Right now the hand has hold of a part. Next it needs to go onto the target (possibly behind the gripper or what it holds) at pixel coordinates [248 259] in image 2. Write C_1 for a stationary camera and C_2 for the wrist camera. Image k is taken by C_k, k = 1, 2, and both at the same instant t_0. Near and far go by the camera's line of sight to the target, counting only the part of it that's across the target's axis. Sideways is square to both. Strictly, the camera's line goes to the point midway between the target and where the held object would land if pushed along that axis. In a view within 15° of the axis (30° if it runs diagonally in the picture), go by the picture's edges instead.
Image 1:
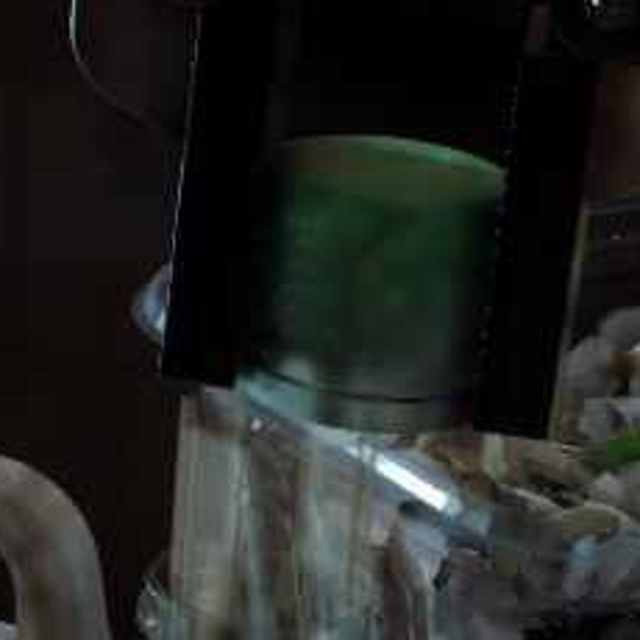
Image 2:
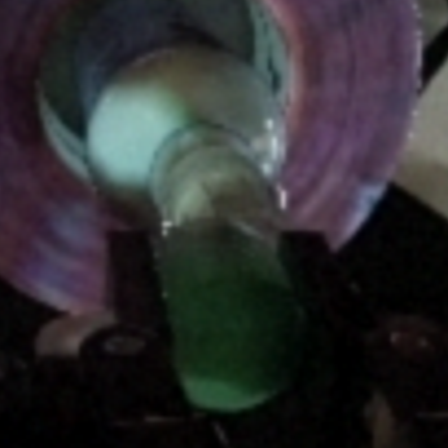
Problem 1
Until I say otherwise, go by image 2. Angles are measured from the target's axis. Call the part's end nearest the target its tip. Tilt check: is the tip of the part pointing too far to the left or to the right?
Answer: right

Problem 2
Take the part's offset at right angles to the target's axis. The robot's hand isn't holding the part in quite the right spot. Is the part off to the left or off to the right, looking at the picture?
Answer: It's off to the left.

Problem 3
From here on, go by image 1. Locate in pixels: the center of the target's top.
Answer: (278, 417)

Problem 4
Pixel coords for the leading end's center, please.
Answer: (363, 389)

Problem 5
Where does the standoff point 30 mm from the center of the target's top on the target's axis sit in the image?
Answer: (302, 123)

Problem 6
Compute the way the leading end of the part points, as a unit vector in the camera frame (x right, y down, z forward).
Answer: [-0.08, 0.94, 0.32]

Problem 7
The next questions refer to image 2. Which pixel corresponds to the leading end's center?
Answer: (208, 280)

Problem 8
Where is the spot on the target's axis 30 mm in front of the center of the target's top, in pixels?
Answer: (293, 342)

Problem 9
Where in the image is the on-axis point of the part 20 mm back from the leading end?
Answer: (229, 337)

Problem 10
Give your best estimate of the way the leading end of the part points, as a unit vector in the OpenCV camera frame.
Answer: [-0.06, -0.34, 0.94]

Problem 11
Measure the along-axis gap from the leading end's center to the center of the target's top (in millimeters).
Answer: 3.0 mm

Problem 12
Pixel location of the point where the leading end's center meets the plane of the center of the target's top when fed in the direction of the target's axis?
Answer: (205, 273)

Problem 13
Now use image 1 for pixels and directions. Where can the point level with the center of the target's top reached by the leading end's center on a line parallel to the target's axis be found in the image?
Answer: (361, 418)
